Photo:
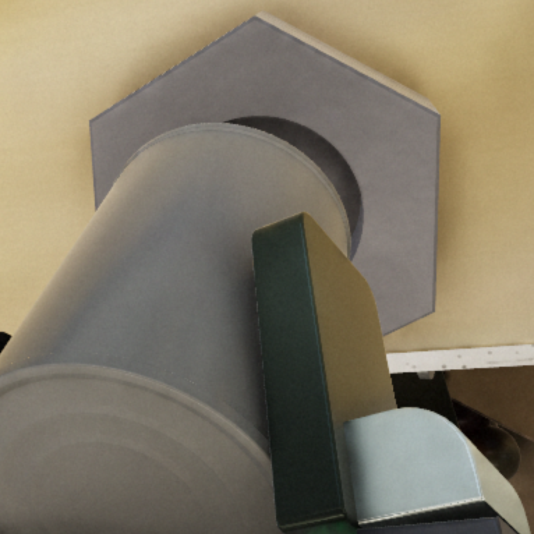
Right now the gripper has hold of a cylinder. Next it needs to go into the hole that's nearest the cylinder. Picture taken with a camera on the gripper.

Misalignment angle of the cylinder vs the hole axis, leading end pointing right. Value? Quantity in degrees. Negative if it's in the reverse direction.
1
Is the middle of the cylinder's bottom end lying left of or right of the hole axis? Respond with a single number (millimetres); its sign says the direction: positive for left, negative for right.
5.2
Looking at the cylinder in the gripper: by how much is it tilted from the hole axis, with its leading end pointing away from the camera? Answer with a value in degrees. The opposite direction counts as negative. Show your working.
If it were straight, the cylinder would be seen about 19° from end-on
It's seen about 33° from end-on
Its back end leans 33 - 19 = 14° away from the camera, so its leading end points towards the camera
Answer: -14
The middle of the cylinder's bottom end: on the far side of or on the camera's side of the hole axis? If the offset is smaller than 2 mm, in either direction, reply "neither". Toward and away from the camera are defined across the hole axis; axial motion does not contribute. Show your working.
Leading end at [225, 234], hole at [259, 215]
Gap along the axis ≈ 39.4 mm
Pushed straight in, it lands at [245, 179]
Its miss has a component of 30.3 px towards the camera
Scale that way ≈ 4.35 px/mm
Offset = 30.3 / 4.35 = 7.0 mm
Answer: camera's side
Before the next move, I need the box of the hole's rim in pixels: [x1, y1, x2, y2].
[160, 115, 363, 310]
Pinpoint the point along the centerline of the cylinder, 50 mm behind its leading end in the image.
[144, 442]
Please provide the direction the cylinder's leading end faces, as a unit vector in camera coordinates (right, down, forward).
[0.27, -0.44, 0.86]
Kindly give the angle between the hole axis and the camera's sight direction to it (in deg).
17 deg
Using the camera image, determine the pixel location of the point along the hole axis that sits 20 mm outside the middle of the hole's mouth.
[252, 244]
